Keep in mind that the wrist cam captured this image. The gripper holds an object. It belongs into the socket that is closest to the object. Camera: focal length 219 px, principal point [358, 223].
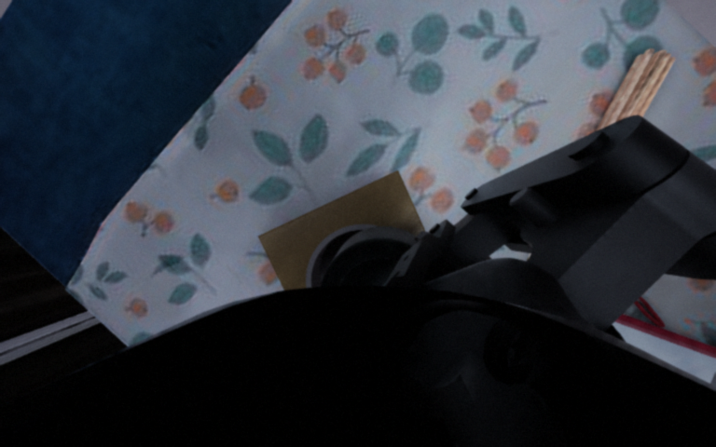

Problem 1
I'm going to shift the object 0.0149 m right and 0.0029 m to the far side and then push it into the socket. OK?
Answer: Not yet. That move goes the wrong way. Tilt the object's back end 5 deg right and 5 deg to the far side, pivoting on its leading end. Move the object 0.0149 m left and 0.0029 m to the far side. Then slide it straight in.

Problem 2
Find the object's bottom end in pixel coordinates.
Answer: [383, 280]

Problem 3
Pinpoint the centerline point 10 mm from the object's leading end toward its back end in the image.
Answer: [383, 284]

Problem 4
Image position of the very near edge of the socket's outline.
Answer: [361, 229]

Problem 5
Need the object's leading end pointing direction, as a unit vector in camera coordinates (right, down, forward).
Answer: [0.14, 0.01, 0.99]

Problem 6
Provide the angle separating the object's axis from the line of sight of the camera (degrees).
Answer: 14

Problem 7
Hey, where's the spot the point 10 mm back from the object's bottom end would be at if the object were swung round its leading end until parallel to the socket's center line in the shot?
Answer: [384, 285]

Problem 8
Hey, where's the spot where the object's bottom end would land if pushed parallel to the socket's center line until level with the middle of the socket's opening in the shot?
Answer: [383, 278]
